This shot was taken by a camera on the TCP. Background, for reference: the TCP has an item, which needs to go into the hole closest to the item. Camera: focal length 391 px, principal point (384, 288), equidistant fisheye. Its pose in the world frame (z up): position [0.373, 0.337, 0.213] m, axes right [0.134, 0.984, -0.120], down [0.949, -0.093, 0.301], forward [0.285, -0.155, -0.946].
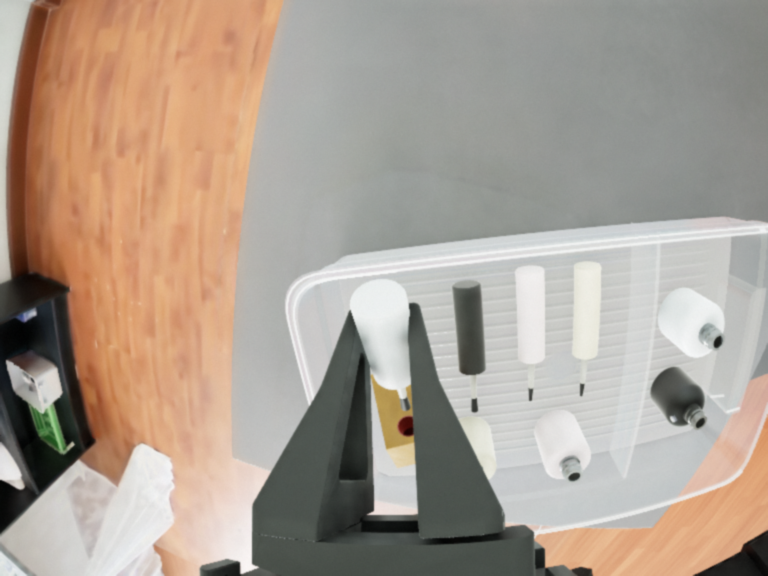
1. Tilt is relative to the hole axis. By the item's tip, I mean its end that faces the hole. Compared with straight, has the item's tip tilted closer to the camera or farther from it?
Closer to the camera.

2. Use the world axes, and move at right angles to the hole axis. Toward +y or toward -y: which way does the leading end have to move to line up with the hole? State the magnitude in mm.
-y, 1 mm

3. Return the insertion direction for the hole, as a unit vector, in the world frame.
[0.85, 0.00, -0.52]

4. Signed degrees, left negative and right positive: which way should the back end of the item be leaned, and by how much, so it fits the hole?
-2°

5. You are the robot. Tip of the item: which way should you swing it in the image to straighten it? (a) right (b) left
a

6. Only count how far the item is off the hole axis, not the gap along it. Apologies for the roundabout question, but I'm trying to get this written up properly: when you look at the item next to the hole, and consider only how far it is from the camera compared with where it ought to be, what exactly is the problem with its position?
It's too far from the camera

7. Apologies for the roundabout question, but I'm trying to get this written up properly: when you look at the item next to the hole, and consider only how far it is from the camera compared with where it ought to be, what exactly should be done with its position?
Move it closer to the camera

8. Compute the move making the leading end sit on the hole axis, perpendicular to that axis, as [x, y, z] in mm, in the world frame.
[1.5, -1.0, 2.5]

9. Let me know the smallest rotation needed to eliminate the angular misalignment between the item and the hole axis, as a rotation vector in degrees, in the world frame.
[0, 5, 0]

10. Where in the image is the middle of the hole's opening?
(408, 426)

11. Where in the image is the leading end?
(405, 406)

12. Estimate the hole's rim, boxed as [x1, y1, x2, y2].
[398, 416, 418, 435]

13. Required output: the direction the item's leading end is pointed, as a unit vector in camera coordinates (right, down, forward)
[0.17, 0.71, 0.68]

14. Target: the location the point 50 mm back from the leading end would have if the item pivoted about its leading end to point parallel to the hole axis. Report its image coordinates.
(387, 350)

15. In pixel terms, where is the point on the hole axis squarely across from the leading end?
(403, 412)

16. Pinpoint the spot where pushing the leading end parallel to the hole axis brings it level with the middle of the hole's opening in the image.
(410, 420)
